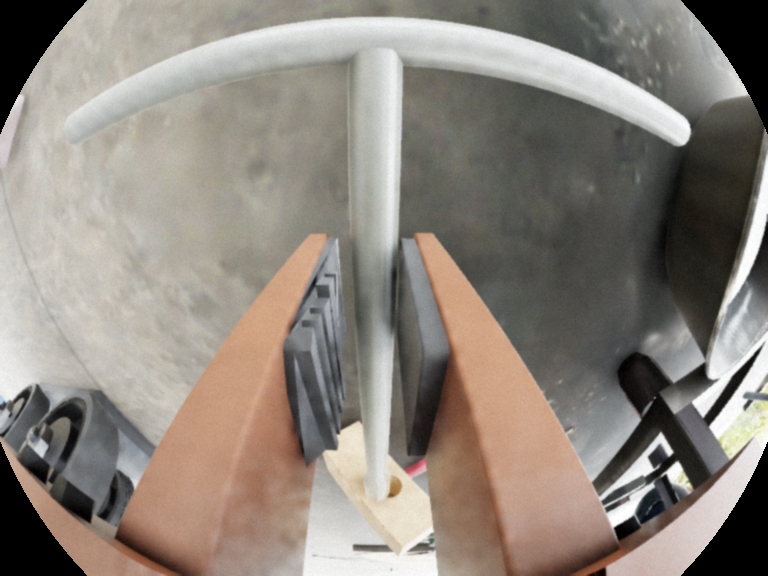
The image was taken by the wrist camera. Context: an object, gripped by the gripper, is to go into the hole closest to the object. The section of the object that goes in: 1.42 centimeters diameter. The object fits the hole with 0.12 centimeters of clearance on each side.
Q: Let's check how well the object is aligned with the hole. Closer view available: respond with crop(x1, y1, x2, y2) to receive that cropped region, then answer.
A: crop(320, 430, 420, 530)
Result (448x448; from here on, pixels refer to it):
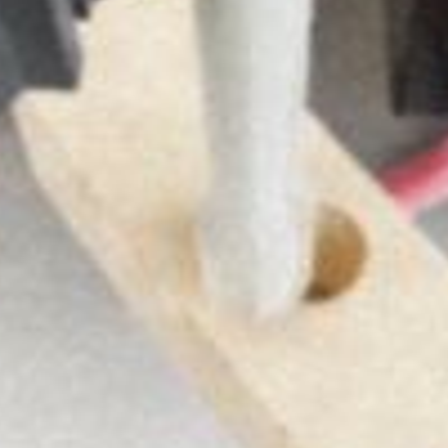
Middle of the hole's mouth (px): (307,250)
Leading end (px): (256,271)
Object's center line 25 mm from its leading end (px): (255,210)
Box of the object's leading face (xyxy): [203, 225, 310, 318]
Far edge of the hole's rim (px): (306,199)
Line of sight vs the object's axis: 18°
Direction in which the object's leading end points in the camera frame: [-0.01, 0.86, 0.52]
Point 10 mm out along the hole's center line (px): (308,225)
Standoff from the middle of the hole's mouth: 5 mm
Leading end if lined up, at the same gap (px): (307,239)
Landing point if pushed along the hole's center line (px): (257,282)

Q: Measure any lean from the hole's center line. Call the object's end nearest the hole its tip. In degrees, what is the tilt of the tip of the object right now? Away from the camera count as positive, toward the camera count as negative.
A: +2°

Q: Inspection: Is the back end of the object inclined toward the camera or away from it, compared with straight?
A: The back end is inclined 2° toward the camera.

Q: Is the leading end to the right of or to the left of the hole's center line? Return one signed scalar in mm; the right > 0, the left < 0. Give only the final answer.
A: -7

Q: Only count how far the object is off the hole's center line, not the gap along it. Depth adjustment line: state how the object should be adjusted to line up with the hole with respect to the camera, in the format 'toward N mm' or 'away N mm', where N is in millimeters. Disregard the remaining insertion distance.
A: away 5 mm
